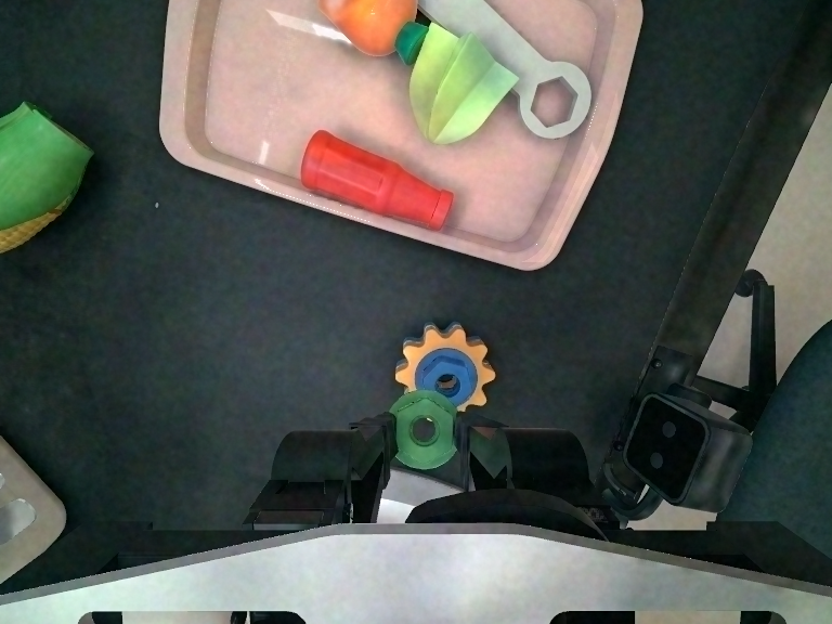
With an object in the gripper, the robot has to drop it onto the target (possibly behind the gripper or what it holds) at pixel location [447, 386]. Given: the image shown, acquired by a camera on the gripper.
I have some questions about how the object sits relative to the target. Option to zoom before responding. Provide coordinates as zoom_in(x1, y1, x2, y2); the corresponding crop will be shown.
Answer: zoom_in(340, 330, 510, 500)
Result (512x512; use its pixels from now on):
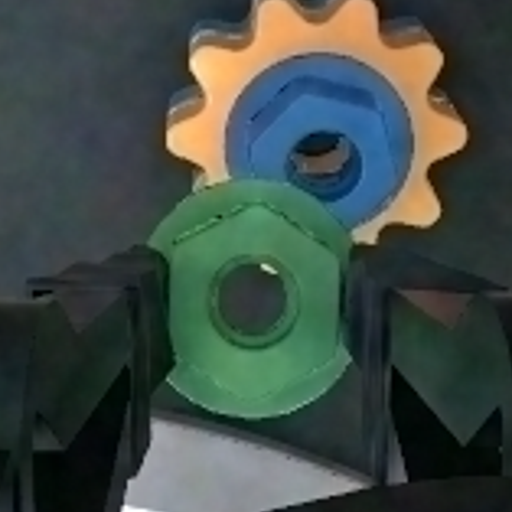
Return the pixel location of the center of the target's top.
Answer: [324, 167]
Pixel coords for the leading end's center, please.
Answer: [251, 294]
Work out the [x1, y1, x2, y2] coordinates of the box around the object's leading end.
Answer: [136, 178, 365, 415]
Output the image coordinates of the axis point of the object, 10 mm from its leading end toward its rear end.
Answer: [253, 300]
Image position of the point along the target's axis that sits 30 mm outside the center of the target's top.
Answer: [341, 239]
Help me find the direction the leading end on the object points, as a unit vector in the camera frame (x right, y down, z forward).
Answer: [-0.01, 0.20, 0.98]
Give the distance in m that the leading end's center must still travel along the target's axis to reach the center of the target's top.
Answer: 0.0298 m
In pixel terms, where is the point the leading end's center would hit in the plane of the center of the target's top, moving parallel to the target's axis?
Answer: [246, 216]
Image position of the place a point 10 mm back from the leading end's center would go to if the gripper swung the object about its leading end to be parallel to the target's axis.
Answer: [253, 326]
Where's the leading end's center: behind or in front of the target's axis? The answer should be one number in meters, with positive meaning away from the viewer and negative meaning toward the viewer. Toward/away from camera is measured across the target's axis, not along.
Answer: +0.0066
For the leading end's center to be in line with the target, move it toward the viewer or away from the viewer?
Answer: toward
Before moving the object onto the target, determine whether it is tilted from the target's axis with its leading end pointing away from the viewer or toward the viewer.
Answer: away
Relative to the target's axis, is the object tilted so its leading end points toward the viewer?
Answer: no
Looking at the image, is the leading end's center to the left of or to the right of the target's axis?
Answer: left
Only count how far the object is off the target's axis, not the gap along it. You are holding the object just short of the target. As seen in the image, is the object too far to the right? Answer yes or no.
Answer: No
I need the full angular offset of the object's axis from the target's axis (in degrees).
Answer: 22 degrees
